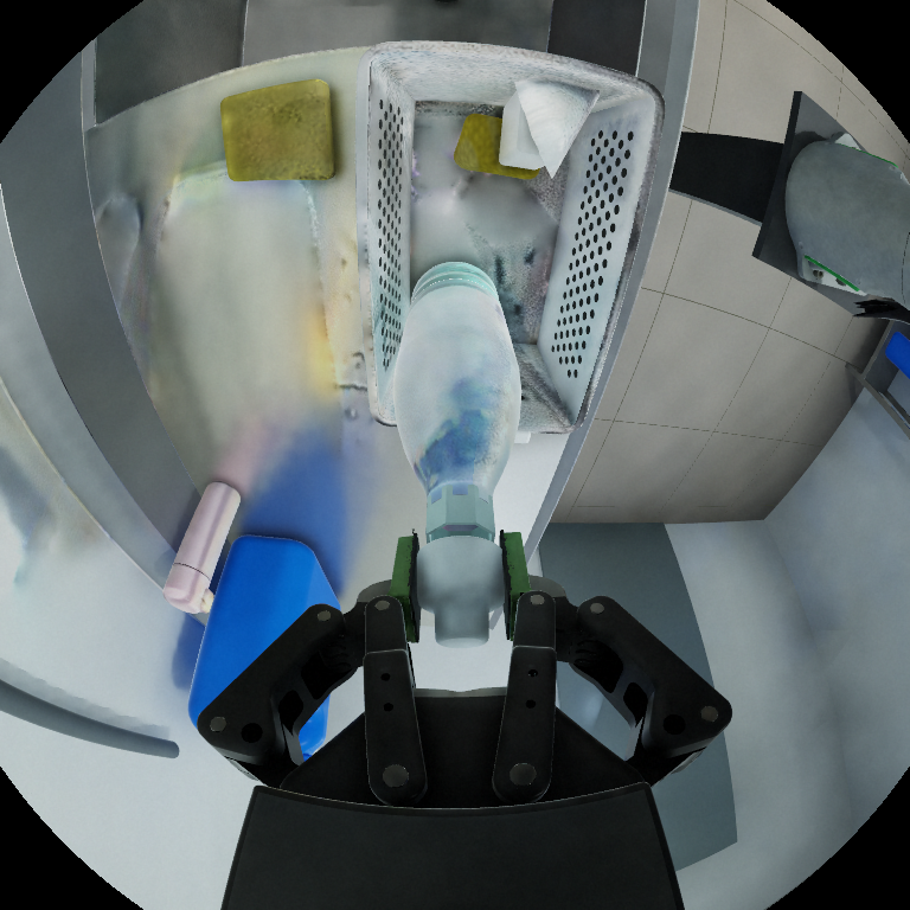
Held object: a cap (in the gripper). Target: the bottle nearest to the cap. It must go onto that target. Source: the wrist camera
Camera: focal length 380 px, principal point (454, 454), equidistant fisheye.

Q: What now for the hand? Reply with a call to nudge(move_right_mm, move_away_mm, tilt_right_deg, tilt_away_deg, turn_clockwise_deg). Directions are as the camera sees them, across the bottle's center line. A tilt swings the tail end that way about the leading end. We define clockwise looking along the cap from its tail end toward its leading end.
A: nudge(0.1, -2.0, 0, -3, 0)
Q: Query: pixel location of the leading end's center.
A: (460, 555)
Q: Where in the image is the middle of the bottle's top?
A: (460, 541)
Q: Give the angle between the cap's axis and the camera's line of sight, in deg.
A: 63
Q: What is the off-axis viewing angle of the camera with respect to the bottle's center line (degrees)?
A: 58
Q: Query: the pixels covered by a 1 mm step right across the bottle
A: 2.5
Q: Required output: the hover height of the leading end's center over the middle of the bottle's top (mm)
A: 5.4
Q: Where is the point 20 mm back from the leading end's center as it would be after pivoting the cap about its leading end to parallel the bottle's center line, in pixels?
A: (461, 601)
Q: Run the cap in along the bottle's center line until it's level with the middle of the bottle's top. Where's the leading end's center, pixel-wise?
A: (460, 544)
